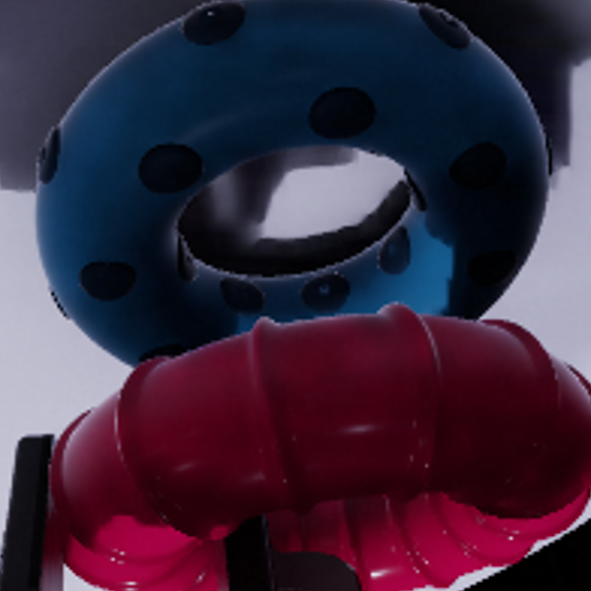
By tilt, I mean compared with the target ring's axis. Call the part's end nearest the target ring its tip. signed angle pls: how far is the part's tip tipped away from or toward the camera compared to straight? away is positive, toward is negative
-7.9°
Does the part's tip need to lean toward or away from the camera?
It needs to lean away from the camera.
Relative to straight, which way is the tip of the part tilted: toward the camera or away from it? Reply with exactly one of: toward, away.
toward
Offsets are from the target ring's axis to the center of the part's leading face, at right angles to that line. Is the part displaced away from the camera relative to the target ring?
Yes
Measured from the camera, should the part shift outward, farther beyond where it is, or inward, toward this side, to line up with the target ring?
Inward
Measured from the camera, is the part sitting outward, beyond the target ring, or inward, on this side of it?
Outward
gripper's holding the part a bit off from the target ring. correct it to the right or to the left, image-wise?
to the right
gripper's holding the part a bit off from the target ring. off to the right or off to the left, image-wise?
to the left
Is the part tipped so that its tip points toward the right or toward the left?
Its tip points toward the right.
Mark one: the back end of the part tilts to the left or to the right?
left
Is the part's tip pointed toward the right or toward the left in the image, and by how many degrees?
Toward the right, 2.1°
